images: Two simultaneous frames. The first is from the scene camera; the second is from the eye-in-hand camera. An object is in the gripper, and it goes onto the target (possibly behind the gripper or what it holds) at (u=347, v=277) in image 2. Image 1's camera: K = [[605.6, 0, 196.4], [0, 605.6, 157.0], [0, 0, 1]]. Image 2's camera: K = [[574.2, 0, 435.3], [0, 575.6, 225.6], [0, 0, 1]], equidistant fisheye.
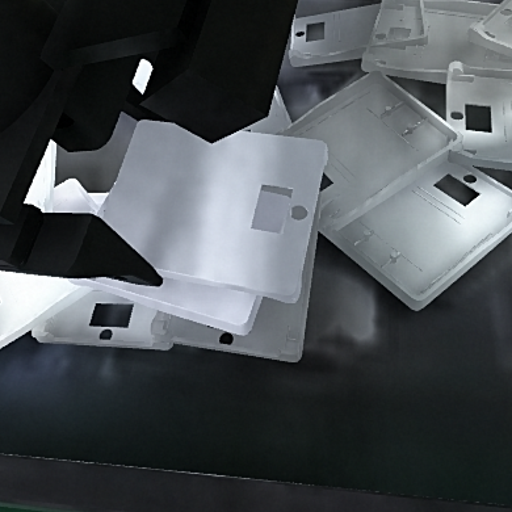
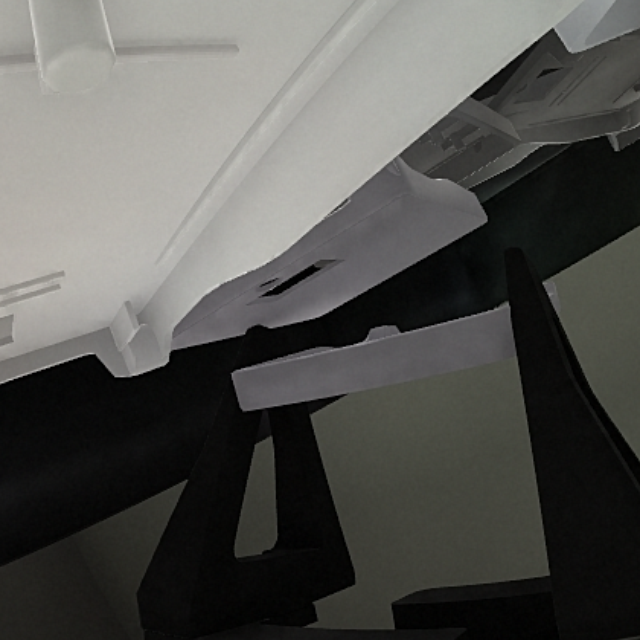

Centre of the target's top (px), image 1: (178, 233)
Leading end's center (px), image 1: (212, 207)
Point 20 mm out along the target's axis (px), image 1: (170, 207)
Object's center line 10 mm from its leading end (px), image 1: (207, 197)
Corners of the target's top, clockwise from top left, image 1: (126, 160), (294, 196), (246, 328), (60, 272)
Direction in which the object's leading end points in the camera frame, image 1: [0.24, 0.48, 0.84]
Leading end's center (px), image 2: (418, 320)
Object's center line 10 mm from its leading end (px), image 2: (428, 355)
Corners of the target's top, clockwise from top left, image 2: (140, 358), (410, 191), (491, 219), (318, 318)
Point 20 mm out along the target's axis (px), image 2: (383, 348)
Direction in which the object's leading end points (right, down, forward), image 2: [-0.26, -0.96, 0.12]
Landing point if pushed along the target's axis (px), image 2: (389, 264)
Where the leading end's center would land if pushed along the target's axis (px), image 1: (217, 230)
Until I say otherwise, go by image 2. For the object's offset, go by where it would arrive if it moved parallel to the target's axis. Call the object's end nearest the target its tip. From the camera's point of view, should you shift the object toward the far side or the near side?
The near side
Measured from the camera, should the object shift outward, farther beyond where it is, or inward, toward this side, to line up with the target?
Inward
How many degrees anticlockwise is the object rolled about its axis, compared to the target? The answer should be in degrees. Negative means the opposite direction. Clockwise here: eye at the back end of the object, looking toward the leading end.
+3
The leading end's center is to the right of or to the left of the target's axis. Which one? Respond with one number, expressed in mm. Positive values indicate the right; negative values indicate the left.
+11
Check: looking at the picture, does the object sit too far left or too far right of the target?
Too far right
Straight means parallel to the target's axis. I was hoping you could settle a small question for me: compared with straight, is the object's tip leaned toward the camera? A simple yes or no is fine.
Yes
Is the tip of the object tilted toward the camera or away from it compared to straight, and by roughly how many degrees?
Toward the camera, 4°
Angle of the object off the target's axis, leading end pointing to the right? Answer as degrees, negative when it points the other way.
+13
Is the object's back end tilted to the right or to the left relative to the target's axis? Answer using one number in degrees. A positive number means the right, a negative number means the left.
-13
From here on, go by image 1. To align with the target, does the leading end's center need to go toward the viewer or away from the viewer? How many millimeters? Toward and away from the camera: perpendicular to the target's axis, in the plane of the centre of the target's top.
4 mm away
